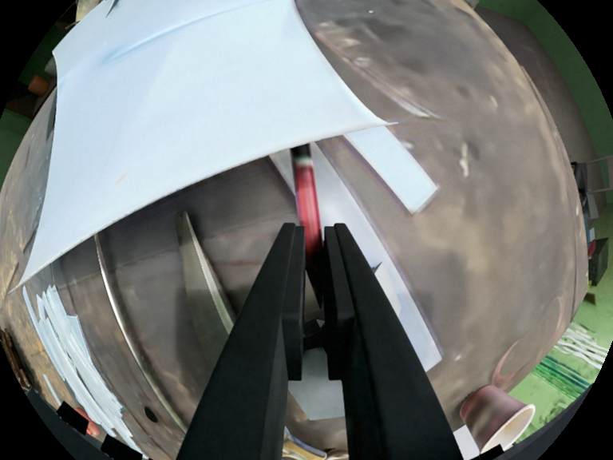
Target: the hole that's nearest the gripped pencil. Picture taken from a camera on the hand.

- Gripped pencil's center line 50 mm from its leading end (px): [302, 166]
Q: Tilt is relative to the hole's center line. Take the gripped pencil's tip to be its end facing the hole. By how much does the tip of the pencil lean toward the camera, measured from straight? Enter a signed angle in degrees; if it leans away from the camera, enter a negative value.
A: -7°
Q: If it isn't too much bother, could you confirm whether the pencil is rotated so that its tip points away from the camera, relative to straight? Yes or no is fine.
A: Yes
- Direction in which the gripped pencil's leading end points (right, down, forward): [0.13, 0.99, 0.04]
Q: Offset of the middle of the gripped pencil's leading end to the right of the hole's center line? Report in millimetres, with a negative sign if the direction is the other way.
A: 7
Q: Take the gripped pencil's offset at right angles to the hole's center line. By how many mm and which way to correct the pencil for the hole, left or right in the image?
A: 7 mm left
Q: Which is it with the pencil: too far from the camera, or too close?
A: Too far from the camera, 8 mm.
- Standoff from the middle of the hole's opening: 2 mm
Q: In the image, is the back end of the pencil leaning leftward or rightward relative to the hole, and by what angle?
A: Rightward, 17°
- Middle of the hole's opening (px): [307, 328]
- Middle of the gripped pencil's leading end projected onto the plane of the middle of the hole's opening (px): [322, 312]
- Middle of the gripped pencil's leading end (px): [320, 308]
